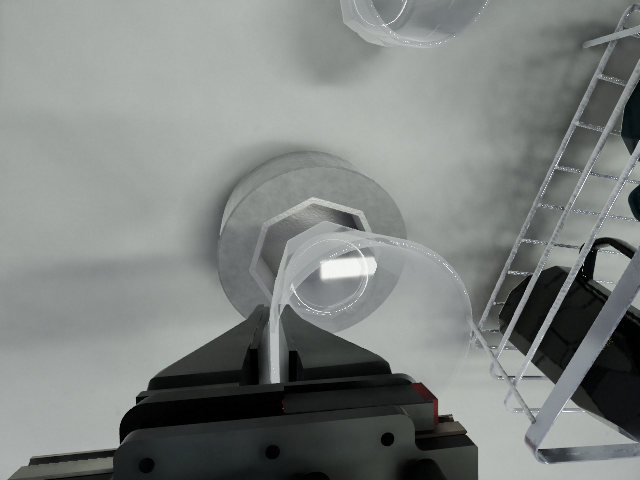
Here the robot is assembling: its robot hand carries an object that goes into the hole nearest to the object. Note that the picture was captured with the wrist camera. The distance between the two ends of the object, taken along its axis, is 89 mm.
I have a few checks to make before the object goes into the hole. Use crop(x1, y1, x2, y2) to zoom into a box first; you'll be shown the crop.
crop(160, 140, 470, 450)
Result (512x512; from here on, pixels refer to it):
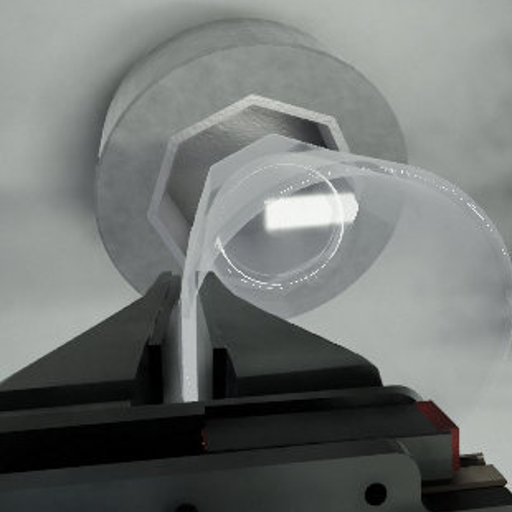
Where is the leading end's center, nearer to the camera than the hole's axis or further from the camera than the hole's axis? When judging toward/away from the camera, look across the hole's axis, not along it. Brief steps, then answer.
Leading end at (277, 218), hole at (259, 200)
Gap along the axis ≈ 6.5 mm
Pushed straight in, it lands at (274, 209)
Its miss has a component of 14.5 px further from the camera
Scale that way ≈ 2.2 px/mm
Offset = 14.5 / 2.2 = 6.6 mm
Answer: Further
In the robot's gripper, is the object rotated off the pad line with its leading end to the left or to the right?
Left
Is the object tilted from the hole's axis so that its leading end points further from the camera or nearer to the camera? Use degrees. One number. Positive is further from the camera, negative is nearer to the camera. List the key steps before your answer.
If it were straight, the object would be seen about 32° from end-on
It's seen about 22° from end-on
Its back end leans 32 - 22 = 10° nearer to the camera, so its leading end points further from the camera
Answer: 10
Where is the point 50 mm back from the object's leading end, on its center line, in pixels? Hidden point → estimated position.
(312, 270)
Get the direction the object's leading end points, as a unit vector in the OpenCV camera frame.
[-0.18, -0.23, 0.96]
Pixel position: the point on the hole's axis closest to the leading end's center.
(262, 208)
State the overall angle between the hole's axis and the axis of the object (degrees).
11 degrees
